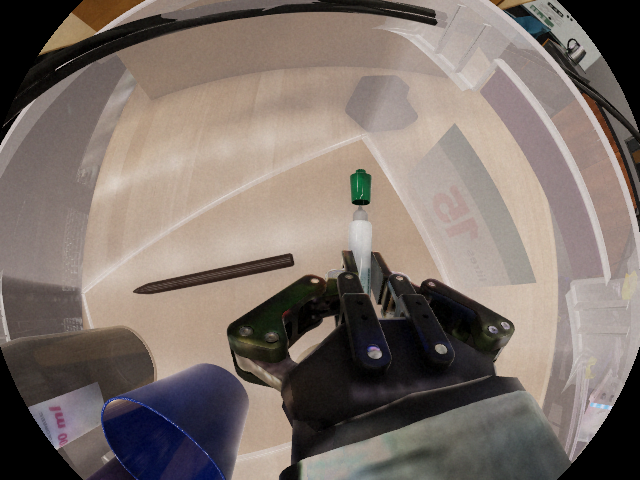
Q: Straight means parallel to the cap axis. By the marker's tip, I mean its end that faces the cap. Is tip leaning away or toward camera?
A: away
